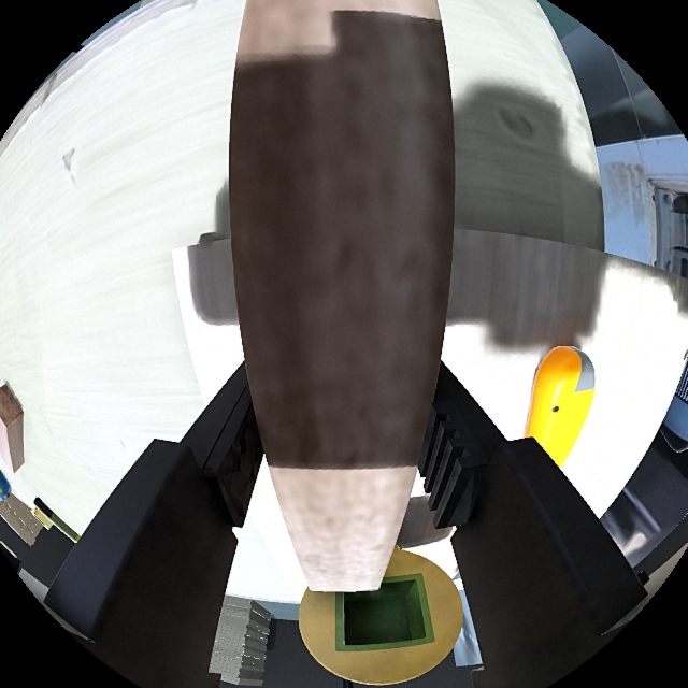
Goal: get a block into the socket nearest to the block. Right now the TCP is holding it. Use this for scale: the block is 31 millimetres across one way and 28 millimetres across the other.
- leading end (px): [343, 566]
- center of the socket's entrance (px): [382, 612]
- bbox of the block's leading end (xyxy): [309, 541, 378, 591]
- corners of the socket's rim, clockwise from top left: [342, 585], [416, 579], [426, 637], [343, 645]
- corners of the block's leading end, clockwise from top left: [312, 541], [374, 541], [378, 590], [309, 591]
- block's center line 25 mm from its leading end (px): [343, 546]
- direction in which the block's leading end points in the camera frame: [0.00, 0.92, 0.40]
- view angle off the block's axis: 20°
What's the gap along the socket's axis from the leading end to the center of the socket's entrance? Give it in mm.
Hard to tell when looking along the axis: probably 0 to 12 mm. A look from the side would help.
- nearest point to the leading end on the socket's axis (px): [384, 608]
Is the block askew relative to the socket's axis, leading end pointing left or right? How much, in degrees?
1° left
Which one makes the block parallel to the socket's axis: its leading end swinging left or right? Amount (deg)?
1° right
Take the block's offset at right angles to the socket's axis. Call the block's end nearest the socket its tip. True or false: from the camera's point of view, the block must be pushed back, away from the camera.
False
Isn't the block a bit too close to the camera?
No
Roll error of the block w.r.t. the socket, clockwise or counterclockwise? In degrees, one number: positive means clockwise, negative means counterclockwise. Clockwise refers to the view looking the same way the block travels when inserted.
0
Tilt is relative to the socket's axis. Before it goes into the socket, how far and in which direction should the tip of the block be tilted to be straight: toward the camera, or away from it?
2° toward the camera
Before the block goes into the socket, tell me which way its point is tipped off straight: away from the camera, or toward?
Away
